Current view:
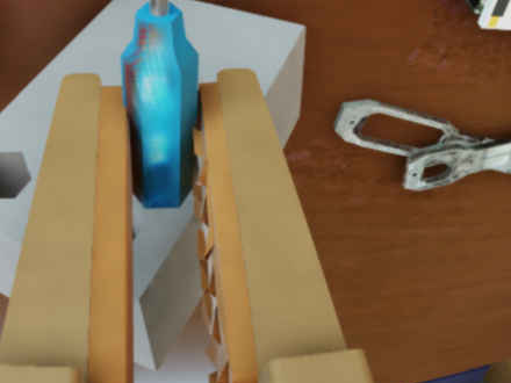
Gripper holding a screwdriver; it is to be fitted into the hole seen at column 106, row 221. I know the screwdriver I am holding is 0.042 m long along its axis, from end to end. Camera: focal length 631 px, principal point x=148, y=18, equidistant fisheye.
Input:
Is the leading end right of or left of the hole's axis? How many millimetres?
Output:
right, 7.9 mm
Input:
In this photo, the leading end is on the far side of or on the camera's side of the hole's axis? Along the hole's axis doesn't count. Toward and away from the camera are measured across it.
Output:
camera's side
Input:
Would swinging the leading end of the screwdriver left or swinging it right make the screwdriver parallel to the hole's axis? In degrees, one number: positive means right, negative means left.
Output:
5
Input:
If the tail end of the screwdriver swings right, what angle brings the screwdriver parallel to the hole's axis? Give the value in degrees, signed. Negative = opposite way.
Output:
-5
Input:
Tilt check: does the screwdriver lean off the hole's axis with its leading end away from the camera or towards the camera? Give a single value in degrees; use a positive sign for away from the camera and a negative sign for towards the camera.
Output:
-3
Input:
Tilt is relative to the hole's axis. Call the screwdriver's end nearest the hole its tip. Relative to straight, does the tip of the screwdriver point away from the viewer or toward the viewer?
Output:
toward
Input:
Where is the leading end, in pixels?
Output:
x=161, y=191
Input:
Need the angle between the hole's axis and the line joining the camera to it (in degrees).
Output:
37°
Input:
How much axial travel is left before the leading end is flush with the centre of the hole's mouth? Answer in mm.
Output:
18.4 mm
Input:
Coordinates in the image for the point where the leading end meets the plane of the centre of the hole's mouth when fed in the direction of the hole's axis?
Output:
x=172, y=271
